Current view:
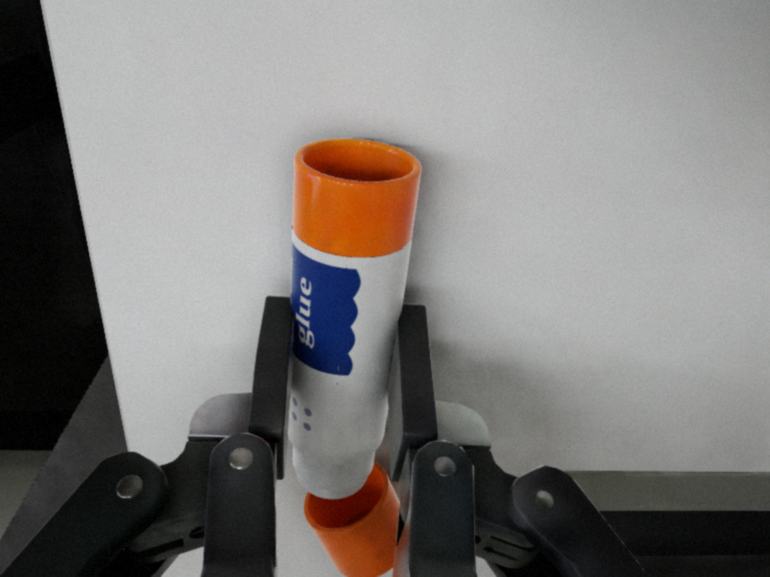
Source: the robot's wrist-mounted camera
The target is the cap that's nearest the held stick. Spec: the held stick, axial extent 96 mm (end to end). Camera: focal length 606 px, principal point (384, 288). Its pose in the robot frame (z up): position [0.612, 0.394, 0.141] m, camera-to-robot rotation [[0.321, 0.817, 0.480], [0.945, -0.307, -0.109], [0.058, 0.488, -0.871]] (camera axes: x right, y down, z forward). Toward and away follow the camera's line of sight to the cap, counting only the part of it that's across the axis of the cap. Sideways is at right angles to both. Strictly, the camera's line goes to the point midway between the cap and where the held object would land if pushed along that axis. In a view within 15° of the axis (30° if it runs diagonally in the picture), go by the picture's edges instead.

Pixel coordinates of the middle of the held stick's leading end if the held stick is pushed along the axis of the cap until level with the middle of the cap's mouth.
(345, 493)
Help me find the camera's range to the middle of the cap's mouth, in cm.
19.4 cm
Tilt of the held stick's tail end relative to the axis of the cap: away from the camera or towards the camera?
towards
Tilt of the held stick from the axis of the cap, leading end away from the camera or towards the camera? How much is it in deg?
away, 12°
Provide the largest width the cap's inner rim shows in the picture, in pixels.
83 px
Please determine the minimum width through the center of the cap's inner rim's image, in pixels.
57 px
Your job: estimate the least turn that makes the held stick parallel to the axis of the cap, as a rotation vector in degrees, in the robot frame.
[0, -3, 25]
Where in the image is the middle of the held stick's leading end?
(332, 469)
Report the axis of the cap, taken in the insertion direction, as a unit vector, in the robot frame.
[1.00, 0.00, 0.00]
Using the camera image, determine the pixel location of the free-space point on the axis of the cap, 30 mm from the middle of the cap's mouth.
(307, 422)
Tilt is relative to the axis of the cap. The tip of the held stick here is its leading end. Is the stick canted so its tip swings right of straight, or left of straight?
Left
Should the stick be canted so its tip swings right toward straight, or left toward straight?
Right
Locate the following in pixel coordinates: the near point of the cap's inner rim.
(360, 520)
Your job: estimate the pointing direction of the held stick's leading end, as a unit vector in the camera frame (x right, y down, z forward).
[-0.10, 0.84, 0.53]
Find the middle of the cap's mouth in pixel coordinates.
(345, 493)
